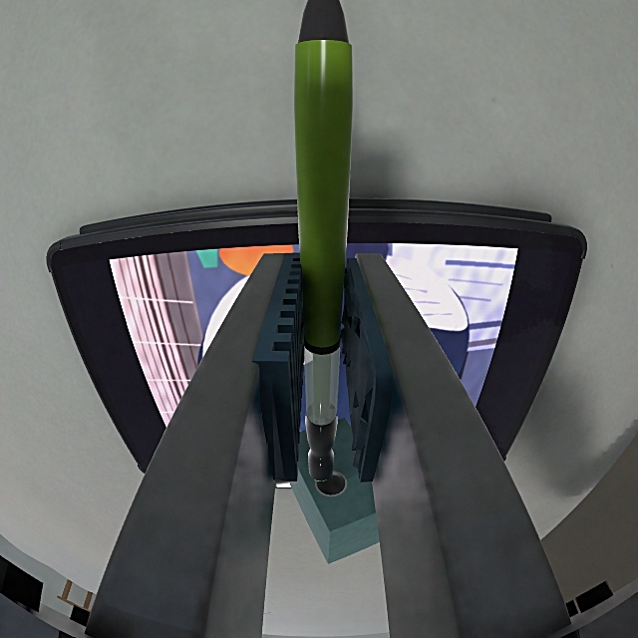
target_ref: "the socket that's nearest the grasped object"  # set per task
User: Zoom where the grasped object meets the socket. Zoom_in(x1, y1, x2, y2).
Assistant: zoom_in(250, 430, 350, 530)
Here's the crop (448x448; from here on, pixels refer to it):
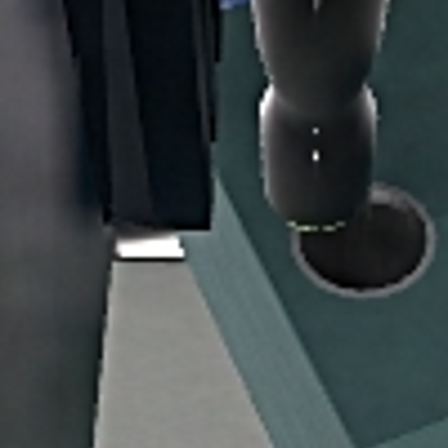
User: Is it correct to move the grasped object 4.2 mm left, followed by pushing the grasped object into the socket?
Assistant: No. That move goes the wrong way. Tilt the grasped object's back end 7.8° away from the camera, pivoting on its leading end. Shift the grasped object 4.2 mm right. Then guide it straight in.
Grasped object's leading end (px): (317, 189)
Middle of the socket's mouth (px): (363, 238)
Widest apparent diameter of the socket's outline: 128 px
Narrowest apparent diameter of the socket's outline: 102 px
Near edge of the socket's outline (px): (362, 291)
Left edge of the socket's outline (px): (298, 236)
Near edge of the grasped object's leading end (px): (315, 235)
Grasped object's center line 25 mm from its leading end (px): (319, 44)
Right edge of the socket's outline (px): (428, 238)
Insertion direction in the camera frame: [0.00, 0.88, 0.48]
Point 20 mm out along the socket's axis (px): (369, 112)
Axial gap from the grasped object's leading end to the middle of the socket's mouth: 8.0 mm
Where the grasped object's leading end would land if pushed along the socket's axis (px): (317, 235)
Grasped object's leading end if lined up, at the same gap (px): (365, 191)
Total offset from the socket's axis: 4.2 mm
